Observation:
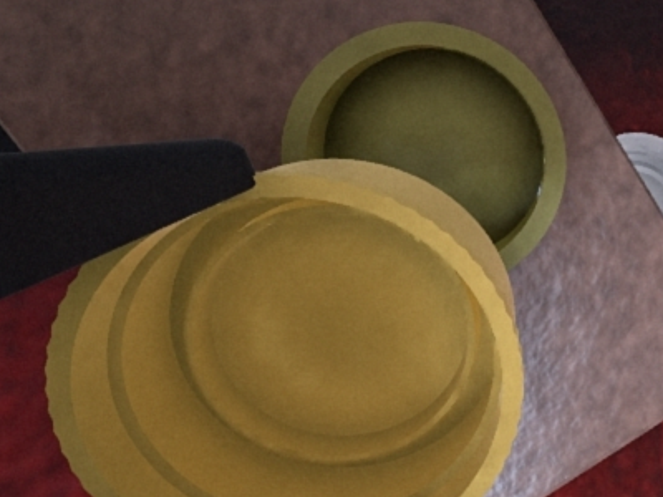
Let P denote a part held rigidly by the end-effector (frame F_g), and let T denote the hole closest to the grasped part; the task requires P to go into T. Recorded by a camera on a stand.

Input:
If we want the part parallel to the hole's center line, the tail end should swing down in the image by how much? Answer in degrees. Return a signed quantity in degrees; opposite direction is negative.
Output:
-3.7

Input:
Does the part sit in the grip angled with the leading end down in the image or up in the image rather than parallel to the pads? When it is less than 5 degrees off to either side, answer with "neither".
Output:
neither

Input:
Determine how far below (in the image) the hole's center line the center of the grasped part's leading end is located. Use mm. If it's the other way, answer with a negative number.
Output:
+10.2
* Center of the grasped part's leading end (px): (348, 319)
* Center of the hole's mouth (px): (428, 162)
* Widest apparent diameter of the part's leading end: 348 px
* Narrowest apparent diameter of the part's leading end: 308 px
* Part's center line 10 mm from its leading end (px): (310, 373)
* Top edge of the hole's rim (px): (422, 44)
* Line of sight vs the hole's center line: 11.2 degrees
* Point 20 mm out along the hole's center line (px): (398, 183)

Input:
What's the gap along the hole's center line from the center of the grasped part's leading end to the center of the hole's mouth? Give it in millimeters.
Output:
Can't tell exactly when looking along the axis: about 25 to 36 mm. A side view would help.
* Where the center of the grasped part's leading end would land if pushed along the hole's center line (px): (417, 234)
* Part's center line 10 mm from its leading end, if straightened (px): (310, 365)
